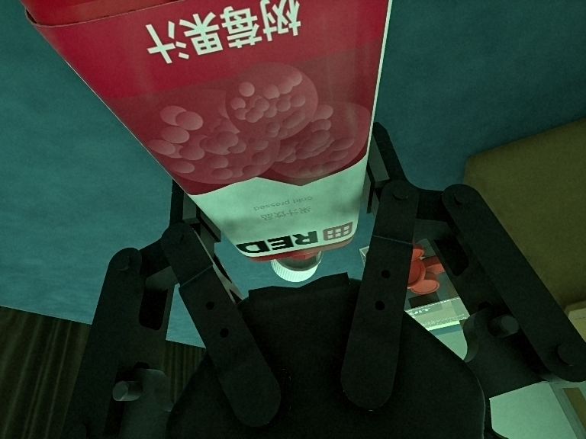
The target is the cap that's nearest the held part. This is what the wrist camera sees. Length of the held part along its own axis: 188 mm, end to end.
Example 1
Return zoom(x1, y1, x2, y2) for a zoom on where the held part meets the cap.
zoom(190, 60, 440, 310)
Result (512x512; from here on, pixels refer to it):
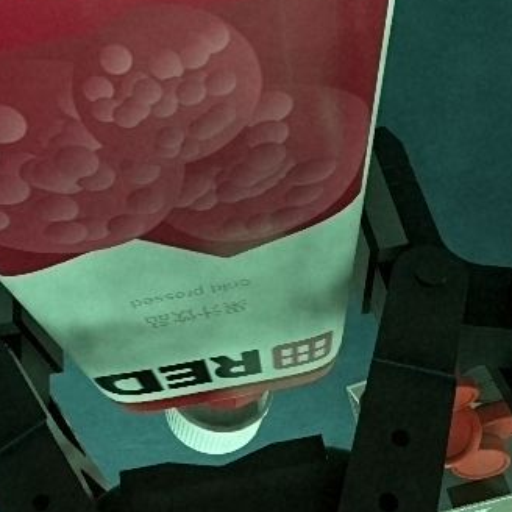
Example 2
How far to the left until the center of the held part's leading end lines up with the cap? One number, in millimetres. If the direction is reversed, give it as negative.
0.7
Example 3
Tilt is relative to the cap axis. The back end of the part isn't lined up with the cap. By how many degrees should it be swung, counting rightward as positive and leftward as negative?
+11°
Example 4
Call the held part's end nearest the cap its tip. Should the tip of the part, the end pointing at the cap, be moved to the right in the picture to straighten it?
No
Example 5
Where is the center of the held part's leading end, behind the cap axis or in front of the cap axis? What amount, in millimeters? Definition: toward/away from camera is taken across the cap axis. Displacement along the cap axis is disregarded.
1.4 mm in front
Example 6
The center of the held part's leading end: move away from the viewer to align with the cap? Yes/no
yes
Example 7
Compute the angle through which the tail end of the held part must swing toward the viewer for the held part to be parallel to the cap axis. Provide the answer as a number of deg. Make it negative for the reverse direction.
-13
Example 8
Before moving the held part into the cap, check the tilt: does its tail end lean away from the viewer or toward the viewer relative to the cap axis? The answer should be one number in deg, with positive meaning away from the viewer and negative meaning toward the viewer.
-13
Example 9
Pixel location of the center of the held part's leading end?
[228, 360]
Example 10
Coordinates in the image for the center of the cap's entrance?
[220, 381]
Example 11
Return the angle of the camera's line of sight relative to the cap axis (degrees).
29
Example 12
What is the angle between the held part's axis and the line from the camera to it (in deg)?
22
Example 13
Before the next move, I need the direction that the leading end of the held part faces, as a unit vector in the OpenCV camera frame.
[0.13, 0.40, 0.91]
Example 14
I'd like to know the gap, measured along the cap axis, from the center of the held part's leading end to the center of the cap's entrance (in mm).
18.1
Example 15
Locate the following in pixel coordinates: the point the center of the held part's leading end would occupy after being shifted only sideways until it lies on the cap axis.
[227, 355]
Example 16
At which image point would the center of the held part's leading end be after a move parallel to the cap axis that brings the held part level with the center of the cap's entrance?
[221, 385]
